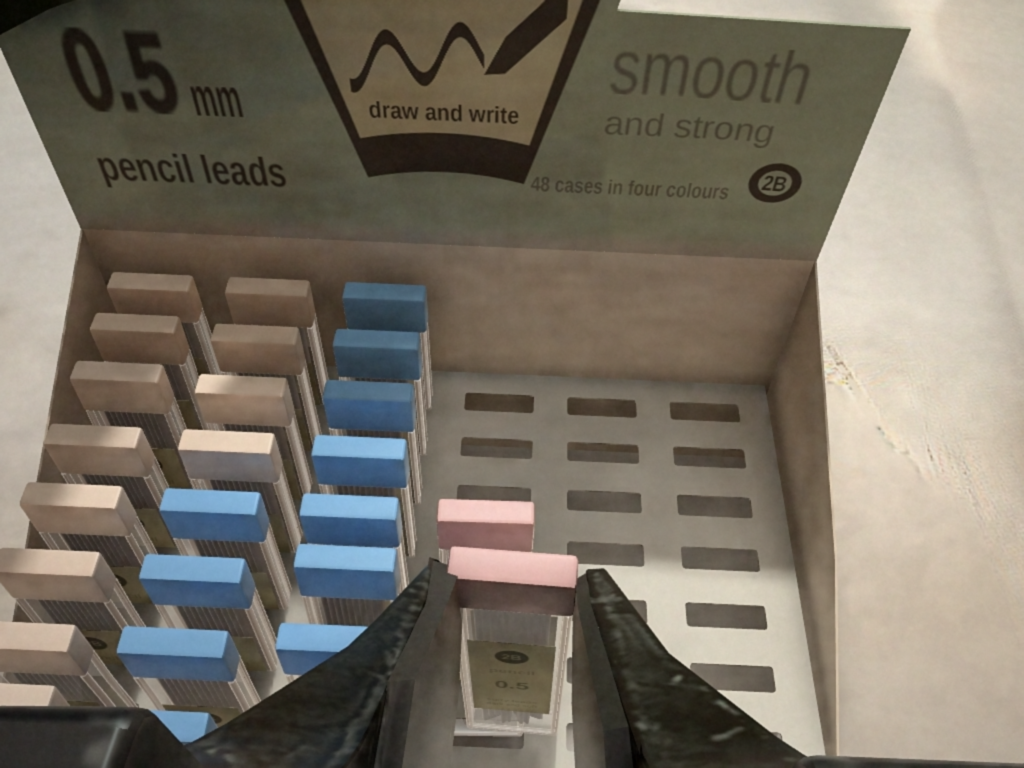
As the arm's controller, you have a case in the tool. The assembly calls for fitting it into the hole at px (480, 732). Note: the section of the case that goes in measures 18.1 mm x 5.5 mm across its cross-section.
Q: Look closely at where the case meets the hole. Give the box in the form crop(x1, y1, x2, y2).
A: crop(390, 478, 680, 768)
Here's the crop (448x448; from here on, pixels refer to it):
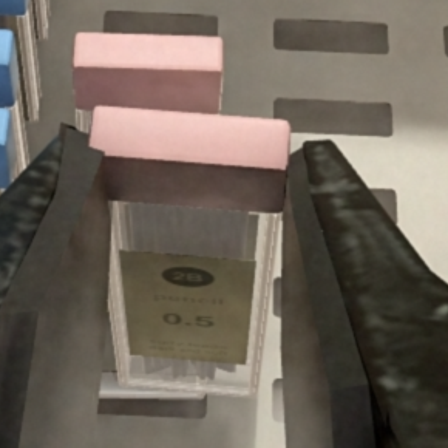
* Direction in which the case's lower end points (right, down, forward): [0.00, 0.57, 0.82]
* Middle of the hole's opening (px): [139, 393]
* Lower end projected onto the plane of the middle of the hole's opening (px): [189, 381]

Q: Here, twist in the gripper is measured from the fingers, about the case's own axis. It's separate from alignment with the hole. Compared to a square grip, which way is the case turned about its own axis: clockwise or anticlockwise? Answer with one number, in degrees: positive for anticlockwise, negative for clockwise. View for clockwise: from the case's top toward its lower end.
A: -3
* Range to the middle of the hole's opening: 21.4 cm
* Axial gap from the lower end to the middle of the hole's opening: 3.0 mm
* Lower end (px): [189, 373]

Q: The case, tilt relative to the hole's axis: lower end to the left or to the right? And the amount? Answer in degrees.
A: Right, 1°

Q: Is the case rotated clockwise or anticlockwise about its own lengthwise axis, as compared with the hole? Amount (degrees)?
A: Clockwise, 3°

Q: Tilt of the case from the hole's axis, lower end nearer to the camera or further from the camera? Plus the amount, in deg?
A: Further, 4°

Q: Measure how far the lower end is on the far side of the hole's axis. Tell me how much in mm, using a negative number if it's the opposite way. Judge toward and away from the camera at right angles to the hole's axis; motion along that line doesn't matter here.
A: 1.9

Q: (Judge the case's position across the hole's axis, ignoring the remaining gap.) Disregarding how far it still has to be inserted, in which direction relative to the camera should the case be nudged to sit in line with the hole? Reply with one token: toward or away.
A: toward

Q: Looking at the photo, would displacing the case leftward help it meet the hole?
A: Yes

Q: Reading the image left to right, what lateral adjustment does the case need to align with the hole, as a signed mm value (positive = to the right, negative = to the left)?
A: -6.4 mm
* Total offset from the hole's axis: 6.7 mm
